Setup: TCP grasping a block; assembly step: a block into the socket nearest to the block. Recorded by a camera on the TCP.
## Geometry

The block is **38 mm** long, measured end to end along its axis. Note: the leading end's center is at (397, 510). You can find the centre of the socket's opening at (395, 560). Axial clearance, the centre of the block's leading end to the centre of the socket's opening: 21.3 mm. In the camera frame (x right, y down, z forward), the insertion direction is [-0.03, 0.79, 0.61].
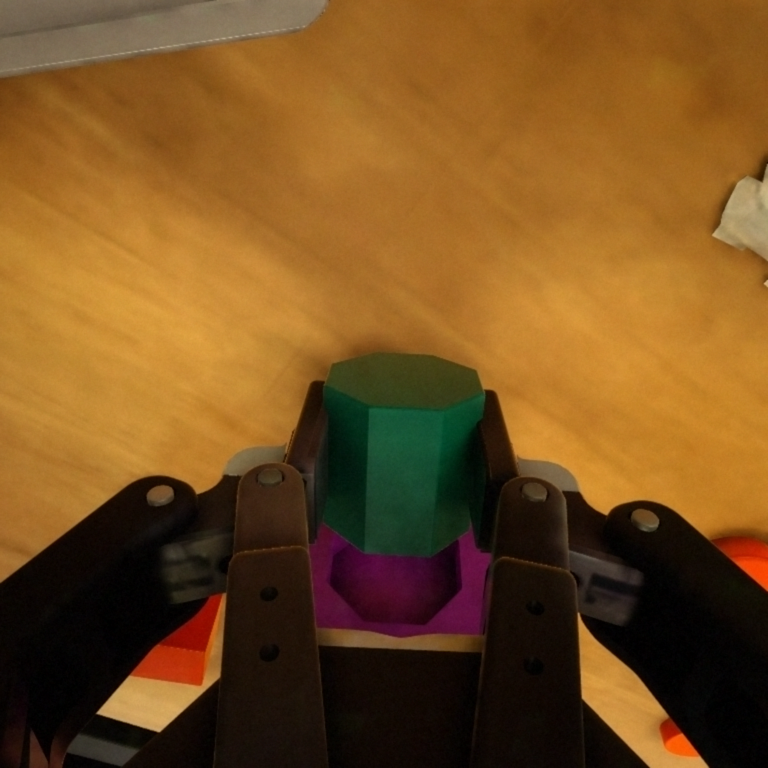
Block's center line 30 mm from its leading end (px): (403, 407)
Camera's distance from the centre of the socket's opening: 17.0 cm
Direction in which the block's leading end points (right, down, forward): [-0.04, 0.93, 0.36]
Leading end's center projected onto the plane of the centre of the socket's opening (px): (394, 559)

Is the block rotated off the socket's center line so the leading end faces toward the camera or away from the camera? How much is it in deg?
Toward, 16°

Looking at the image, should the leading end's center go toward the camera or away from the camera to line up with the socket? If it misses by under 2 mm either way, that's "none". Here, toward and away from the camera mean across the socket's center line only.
none

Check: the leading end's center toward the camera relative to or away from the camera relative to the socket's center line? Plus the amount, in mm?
Away, 0.5 mm
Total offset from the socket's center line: 0.7 mm
